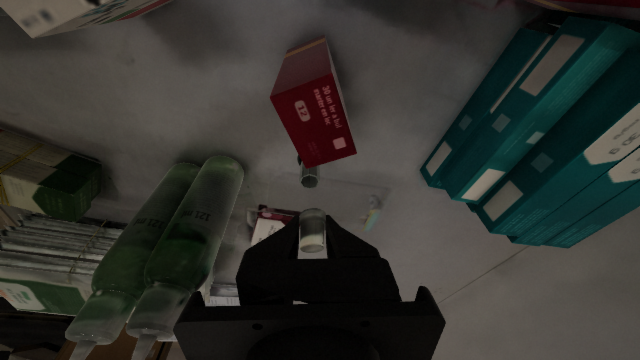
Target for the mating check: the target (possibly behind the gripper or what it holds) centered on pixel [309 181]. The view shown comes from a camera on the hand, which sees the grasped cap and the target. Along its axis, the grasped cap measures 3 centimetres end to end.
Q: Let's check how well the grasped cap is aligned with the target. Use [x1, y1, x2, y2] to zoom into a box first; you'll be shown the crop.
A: [260, 140, 370, 250]
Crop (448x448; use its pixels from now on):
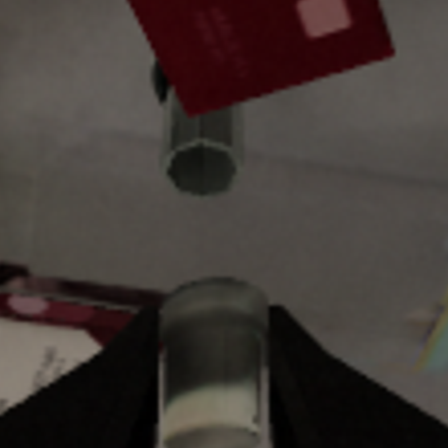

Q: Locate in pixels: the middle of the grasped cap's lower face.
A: (214,302)

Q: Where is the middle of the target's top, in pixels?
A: (202,170)

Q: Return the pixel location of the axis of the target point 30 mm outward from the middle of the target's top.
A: (200,280)

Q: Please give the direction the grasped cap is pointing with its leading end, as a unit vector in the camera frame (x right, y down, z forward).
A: [-0.01, -0.79, 0.61]

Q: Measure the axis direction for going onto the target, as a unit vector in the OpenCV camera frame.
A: [-0.02, -0.66, 0.75]

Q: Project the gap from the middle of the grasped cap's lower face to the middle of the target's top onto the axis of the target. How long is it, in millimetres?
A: 20.2 mm

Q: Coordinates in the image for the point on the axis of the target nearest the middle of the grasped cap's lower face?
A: (200,241)

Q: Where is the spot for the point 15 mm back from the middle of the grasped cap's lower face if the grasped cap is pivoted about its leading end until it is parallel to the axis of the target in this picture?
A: (214,362)

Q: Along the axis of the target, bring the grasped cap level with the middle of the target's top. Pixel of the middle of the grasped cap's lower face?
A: (215,230)

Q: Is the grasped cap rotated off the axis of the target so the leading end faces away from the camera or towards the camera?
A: towards

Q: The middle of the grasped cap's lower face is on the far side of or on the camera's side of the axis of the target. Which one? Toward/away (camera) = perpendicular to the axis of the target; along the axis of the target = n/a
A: far side

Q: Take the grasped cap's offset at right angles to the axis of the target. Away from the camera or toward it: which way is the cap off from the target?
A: away
